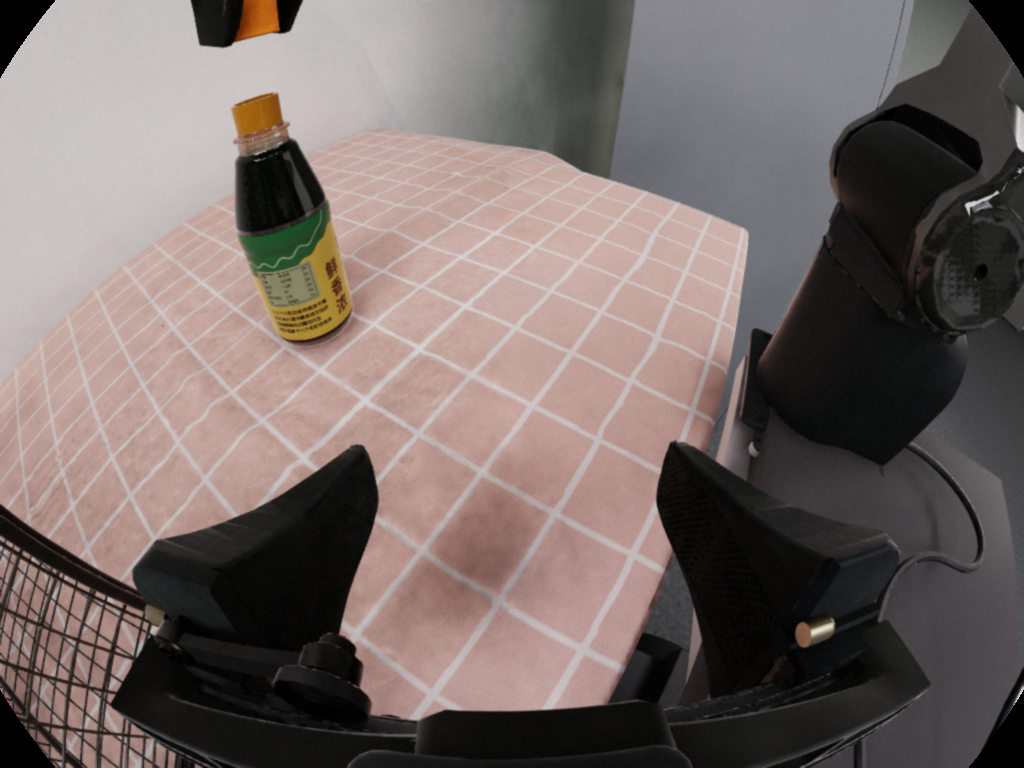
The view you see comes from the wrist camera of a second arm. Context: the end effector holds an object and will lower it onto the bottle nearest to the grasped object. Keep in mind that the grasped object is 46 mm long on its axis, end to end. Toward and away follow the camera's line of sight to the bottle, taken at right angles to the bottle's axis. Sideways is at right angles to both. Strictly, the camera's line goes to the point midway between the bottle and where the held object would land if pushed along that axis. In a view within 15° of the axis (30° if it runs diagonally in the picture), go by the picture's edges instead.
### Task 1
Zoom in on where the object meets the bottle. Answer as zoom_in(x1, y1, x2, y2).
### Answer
zoom_in(150, 0, 320, 170)
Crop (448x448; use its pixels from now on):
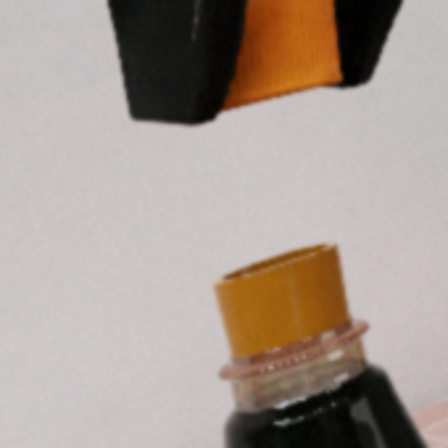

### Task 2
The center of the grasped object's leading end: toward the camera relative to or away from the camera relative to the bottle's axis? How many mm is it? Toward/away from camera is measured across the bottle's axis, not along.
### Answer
Can't tell exactly from this view: somewhere between 22.0 mm toward and 3.0 mm away. I'd look again from closer, or from another side.

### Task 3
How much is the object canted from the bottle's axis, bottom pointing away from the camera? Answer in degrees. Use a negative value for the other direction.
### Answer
2.5

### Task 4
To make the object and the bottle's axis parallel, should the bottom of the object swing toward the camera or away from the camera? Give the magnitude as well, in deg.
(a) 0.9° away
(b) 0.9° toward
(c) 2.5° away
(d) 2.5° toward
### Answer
d

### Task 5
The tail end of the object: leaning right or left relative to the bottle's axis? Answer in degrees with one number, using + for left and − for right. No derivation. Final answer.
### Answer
-2.1

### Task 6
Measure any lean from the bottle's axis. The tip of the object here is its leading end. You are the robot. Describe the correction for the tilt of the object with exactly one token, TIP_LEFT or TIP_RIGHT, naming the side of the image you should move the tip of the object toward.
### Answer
TIP_RIGHT

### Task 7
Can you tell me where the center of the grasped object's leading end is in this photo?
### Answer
(258, 101)

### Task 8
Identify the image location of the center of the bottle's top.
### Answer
(274, 261)

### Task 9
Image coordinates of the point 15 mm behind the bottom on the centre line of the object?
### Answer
(252, 28)

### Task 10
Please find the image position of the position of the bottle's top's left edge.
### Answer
(210, 283)

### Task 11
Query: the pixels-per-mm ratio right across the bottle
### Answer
5.3

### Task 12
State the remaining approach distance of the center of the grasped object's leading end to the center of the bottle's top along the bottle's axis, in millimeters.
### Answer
32.6 mm

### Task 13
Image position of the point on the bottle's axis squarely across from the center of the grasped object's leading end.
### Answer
(248, 105)

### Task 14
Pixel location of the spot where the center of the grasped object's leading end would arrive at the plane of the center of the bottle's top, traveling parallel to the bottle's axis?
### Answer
(284, 259)

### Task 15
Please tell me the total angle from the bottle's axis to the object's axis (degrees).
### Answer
3.2°
